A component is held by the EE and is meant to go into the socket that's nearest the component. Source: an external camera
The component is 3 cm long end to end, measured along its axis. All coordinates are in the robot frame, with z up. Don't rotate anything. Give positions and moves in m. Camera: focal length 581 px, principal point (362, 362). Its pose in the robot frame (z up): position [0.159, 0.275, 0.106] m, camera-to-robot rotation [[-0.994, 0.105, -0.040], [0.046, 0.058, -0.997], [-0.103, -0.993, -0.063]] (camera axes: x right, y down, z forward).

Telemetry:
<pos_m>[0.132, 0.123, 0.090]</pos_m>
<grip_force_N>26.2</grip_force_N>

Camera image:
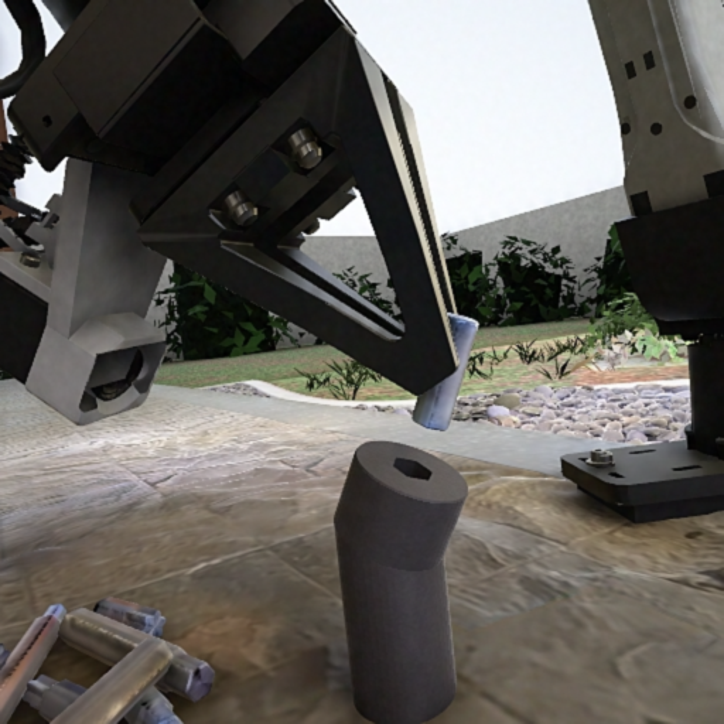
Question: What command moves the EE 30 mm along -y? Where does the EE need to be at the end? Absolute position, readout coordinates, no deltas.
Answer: [0.132, 0.093, 0.090]
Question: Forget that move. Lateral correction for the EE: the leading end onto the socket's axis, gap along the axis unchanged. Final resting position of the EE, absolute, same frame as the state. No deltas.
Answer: [0.132, 0.123, 0.090]
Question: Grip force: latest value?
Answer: 26.2 N
